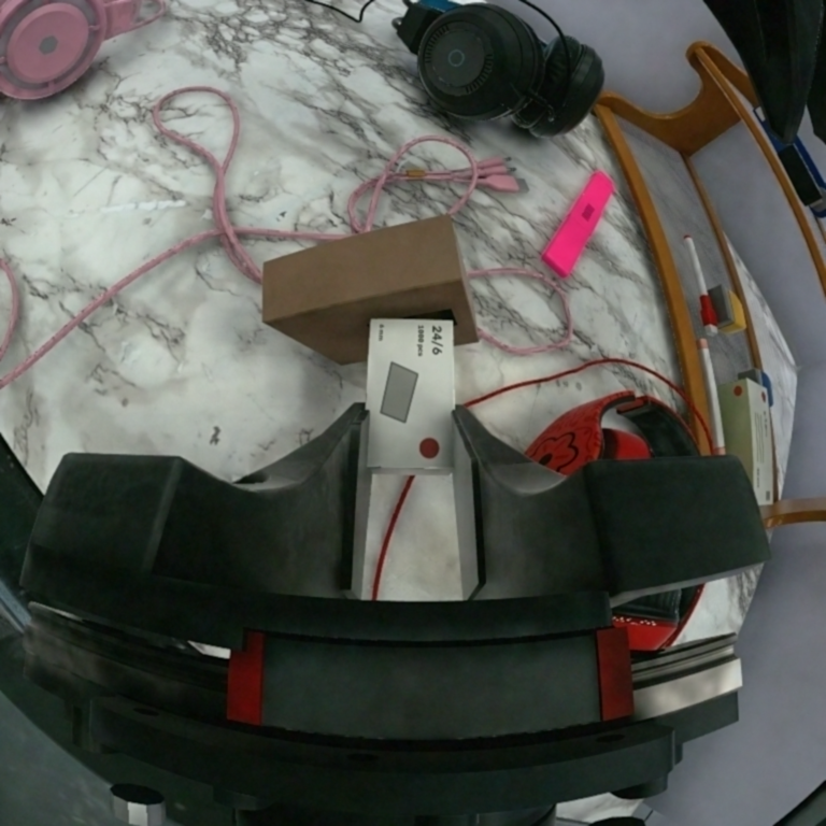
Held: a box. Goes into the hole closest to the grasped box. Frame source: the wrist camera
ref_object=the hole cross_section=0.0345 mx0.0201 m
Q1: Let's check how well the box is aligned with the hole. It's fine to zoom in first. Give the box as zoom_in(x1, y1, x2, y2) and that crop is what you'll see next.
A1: zoom_in(260, 310, 510, 560)
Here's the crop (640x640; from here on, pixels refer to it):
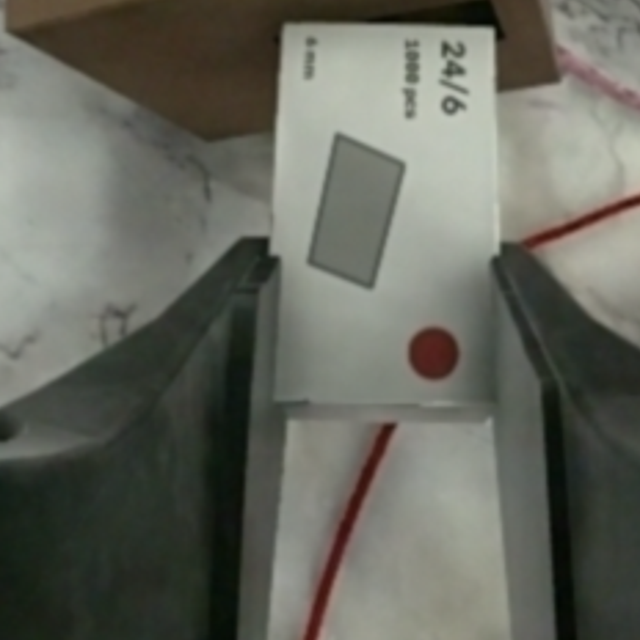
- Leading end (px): [387, 49]
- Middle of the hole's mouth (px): [393, 37]
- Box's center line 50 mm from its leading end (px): [381, 380]
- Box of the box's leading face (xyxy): [283, 21, 494, 76]
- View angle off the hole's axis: 70 degrees
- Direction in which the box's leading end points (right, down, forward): [0.02, -0.96, 0.29]
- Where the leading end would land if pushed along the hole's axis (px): [383, 14]
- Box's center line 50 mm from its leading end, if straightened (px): [425, 383]
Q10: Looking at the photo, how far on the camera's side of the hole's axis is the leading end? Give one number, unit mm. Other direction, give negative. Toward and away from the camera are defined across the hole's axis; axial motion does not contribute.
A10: +10.5
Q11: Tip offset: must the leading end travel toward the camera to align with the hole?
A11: No
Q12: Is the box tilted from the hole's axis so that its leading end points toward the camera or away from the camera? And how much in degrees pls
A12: Away, 9 degrees
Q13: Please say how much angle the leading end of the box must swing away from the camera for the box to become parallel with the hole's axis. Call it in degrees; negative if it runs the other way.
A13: -9
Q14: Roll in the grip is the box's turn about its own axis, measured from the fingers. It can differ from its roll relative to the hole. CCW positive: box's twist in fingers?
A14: -2°
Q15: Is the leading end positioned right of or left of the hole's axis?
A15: Left
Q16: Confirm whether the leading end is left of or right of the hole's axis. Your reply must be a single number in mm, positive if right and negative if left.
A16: -1.0
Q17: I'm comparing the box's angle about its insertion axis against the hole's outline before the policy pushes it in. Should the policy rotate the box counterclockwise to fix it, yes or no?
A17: Yes.
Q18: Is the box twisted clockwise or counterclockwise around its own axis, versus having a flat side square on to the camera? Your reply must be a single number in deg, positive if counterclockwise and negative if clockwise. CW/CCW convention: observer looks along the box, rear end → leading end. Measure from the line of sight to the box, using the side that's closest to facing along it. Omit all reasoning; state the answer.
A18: 0
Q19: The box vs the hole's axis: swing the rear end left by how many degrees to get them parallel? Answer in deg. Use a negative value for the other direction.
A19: -7
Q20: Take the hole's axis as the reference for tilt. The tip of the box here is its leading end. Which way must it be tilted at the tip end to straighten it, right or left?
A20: left
